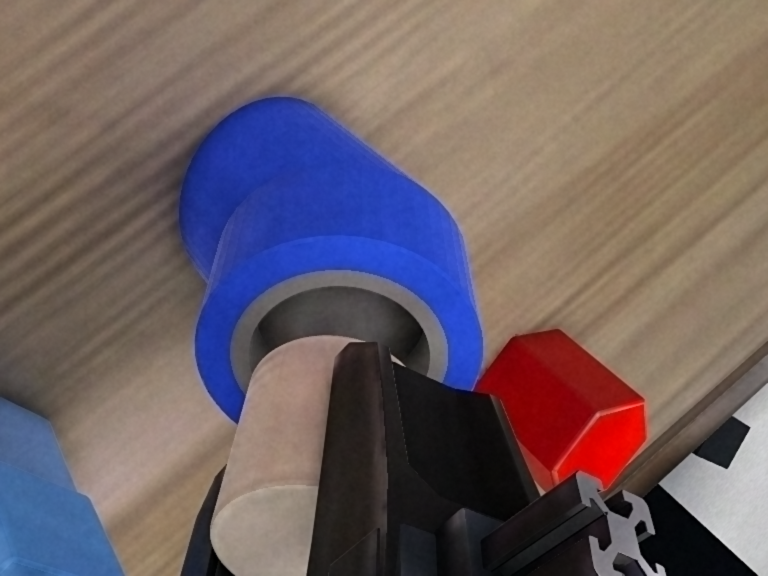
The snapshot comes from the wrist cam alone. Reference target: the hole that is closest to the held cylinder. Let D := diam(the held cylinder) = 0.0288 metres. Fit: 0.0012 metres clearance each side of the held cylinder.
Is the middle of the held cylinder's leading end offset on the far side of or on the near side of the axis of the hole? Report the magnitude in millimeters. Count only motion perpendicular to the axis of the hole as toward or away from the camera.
1.8 mm to the far side
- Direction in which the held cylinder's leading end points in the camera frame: [0.07, -0.63, 0.78]
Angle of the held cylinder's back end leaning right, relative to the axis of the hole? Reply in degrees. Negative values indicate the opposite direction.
-5.0
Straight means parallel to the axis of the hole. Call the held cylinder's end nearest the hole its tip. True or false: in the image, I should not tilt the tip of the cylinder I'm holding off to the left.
False
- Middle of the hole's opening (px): [339, 360]
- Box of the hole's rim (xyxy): [248, 286, 429, 425]
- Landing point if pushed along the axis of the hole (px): [337, 368]
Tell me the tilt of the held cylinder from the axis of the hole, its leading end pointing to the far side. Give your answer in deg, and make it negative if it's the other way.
-3.9
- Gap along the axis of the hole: 7.4 mm
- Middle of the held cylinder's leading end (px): [335, 397]
